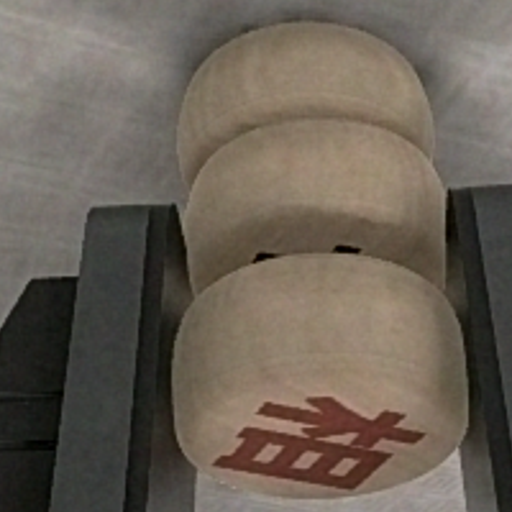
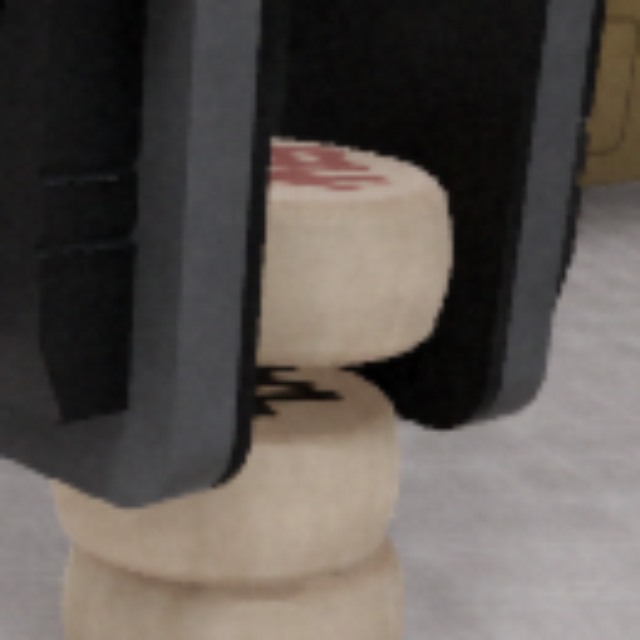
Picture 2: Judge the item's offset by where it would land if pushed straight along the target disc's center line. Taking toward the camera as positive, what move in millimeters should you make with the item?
-1.5 mm
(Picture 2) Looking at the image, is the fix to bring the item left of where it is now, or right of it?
The fix is to bring it left.
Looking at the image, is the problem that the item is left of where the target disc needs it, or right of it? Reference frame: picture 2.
It's right of it.
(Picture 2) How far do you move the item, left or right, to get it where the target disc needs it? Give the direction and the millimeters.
2.0 mm left
